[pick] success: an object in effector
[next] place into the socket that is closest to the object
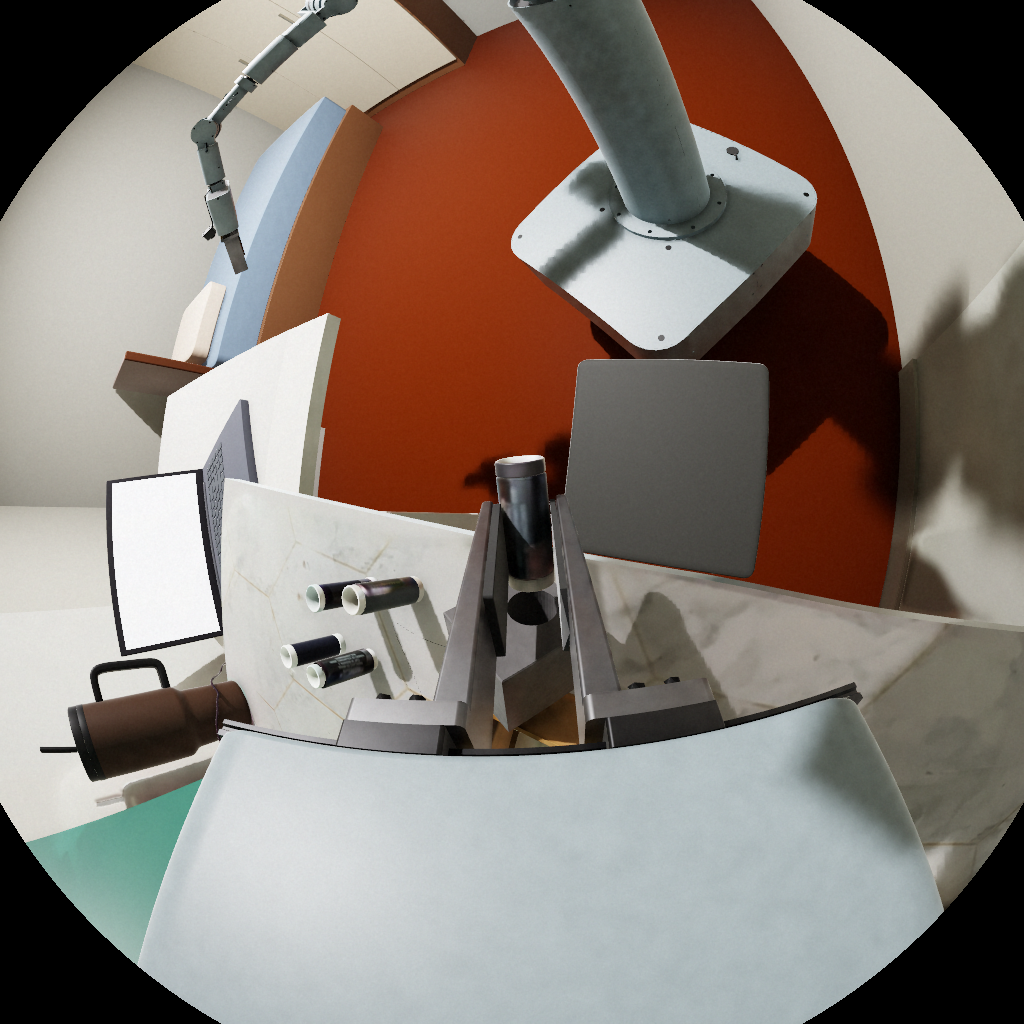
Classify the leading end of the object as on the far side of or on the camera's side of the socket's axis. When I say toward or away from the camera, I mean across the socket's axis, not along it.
camera's side

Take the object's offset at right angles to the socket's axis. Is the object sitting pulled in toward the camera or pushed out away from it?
Pulled in toward the camera, 3 mm.

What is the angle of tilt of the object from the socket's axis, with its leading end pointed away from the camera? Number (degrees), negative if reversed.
-16

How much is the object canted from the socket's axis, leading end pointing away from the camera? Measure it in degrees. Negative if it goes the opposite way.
-16

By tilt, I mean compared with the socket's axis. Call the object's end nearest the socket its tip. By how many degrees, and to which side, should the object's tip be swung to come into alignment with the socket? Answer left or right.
3 degrees, left

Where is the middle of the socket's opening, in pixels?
[532, 606]

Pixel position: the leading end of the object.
[531, 582]

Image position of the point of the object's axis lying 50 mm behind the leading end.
[519, 463]

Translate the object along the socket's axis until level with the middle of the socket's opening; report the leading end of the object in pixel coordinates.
[532, 610]
